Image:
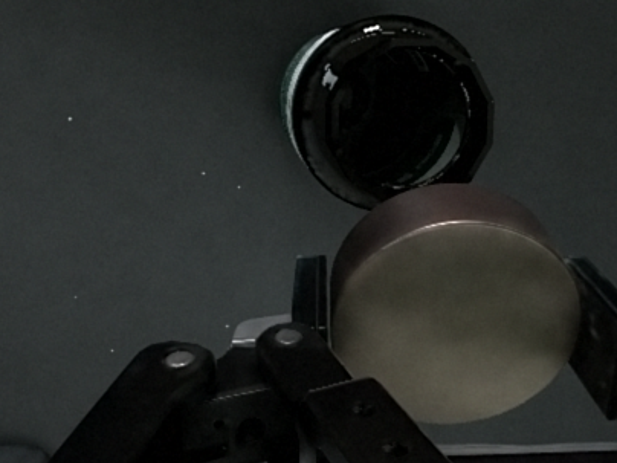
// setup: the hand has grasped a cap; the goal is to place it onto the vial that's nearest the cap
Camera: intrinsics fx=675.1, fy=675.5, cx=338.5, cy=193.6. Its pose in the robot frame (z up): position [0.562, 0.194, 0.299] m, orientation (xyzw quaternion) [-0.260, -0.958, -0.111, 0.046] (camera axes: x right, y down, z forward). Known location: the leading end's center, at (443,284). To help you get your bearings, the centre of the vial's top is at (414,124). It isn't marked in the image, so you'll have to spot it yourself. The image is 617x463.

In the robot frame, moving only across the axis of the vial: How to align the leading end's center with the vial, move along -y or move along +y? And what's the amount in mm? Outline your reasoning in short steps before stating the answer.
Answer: Move right ≈ 1.6 mm, along [-0.87, 0.49, 0.00]
Move down in the image ≈ -35.1 mm, along [0.49, 0.87, 0.00]
y: 1.6 × 0.49 + -35.1 × 0.87 = -29.8 mm
So: 29.8 mm -y
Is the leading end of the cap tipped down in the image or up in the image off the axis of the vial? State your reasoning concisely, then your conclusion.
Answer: Leading end at (443,284)
10 mm back along its center line: (450,309)
If it were straight, that would be at (456,298)
The difference has a component of 11.7 px down in the image
At about 4.22 px/mm, that's 11.7 / 4.22 = 2.8 mm
Its rear end leans asin(2.8 / 10) = 16° that way, so its leading end points up in the image
So: Up
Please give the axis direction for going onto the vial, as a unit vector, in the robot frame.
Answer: [0.00, 0.00, -1.00]
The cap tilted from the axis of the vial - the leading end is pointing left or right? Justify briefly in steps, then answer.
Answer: Leading end at (443,284)
10 mm back along its center line: (450,309)
If it were straight, that would be at (456,298)
The difference has a component of 5.0 px left
At about 4.29 px/mm, that's 5.0 / 4.29 = 1.2 mm
Its rear end leans asin(1.2 / 10) = 7° that way, so its leading end points right
So: Right
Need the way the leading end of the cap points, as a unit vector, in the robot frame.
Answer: [-0.24, -0.18, -0.95]
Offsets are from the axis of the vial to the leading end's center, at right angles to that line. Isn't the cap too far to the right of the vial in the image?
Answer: No
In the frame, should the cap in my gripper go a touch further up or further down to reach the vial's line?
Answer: up
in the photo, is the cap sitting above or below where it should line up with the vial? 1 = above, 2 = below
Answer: 2
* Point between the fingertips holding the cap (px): (436,284)
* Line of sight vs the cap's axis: 36 degrees
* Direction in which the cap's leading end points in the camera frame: [-0.02, -0.46, 0.89]
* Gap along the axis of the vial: 36.0 mm
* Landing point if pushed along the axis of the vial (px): (406,245)
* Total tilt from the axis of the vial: 17 degrees
